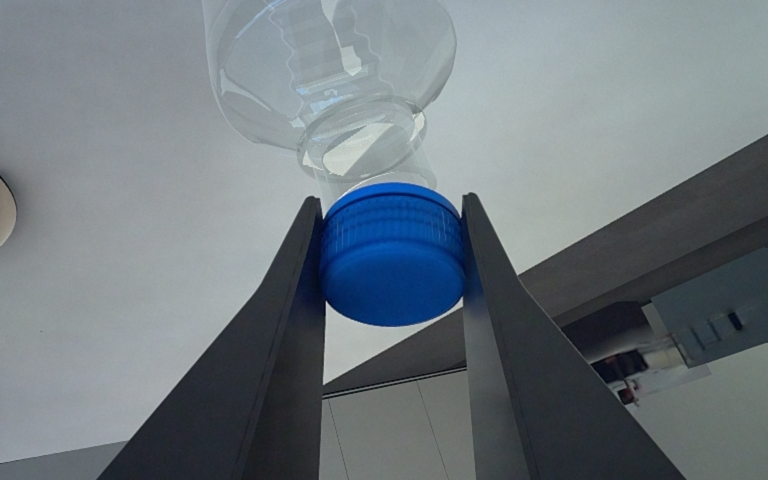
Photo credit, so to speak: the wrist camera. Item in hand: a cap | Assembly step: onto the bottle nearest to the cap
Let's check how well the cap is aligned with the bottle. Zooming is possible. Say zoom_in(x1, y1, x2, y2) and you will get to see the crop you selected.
zoom_in(300, 110, 550, 360)
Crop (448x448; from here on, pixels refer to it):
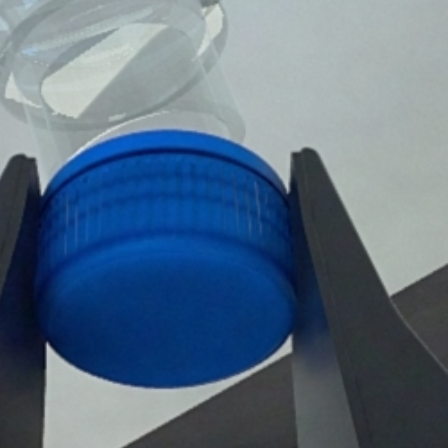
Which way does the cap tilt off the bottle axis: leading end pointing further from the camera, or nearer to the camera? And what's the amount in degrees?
18 deg further
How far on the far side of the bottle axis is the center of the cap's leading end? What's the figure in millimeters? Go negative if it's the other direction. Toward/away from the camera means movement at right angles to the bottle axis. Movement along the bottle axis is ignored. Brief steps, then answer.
Leading end at (164,218), bottle at (148,163)
Gap along the axis ≈ 7.3 mm
Pushed straight on, it lands at (147,170)
Its miss has a component of 6.4 px further from the camera
Scale that way ≈ 3.51 px/mm
Offset = 6.4 / 3.51 = 1.8 mm
Final answer: +1.8
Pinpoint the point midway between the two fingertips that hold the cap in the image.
(172,189)
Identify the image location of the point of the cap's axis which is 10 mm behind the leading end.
(166,281)
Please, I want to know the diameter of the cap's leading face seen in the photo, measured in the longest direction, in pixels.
252
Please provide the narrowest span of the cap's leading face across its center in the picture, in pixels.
163
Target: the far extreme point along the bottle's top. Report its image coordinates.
(162,204)
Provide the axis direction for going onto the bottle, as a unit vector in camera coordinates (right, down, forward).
[-0.29, -0.87, 0.39]
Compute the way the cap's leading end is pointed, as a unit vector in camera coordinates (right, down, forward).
[-0.02, -0.77, 0.64]
